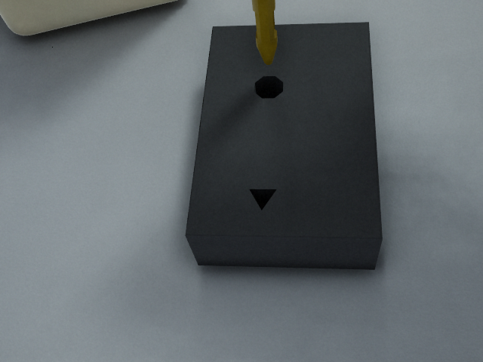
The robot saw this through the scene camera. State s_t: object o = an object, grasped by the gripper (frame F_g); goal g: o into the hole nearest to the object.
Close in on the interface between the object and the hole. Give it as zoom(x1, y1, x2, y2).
zoom(200, 0, 330, 130)
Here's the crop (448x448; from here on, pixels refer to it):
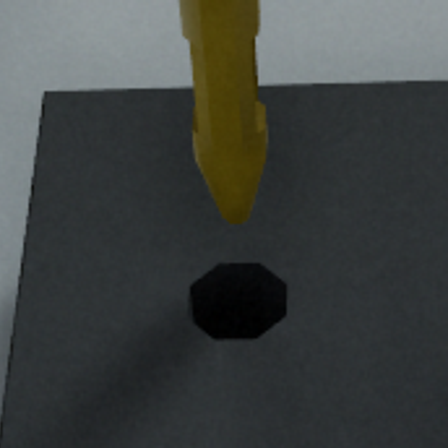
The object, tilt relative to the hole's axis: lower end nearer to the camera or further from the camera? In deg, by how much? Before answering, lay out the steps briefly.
If it were straight, the object would be seen about 43° from end-on
It's seen about 42° from end-on
Its back end leans 43 - 42 = 1° nearer to the camera, so its lower end points further from the camera
Answer: Further, 1°
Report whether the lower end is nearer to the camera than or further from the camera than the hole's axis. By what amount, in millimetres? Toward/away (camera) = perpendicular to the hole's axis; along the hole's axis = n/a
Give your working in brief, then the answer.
Lower end at [236, 215], hole at [237, 301]
Gap along the axis ≈ 7.9 mm
Pushed straight in, it lands at [241, 266]
Its miss has a component of 33.7 px further from the camera
Scale that way ≈ 7.26 px/mm
Offset = 33.7 / 7.26 = 4.6 mm
Answer: Further, 4.6 mm
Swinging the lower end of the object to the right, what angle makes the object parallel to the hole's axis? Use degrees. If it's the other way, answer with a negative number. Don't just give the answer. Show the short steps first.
Lower end at [236, 215]
20 mm back along its center line: [225, 72]
If it were straight, that would be at [223, 69]
The difference has a component of 1.6 px to the right
At about 10.64 px/mm, that's 1.6 / 10.64 = 0.2 mm
Its back end leans asin(0.2 / 20) = 1° that way, so its lower end points to the left
Answer: 1
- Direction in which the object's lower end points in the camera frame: [0.10, 0.50, 0.86]
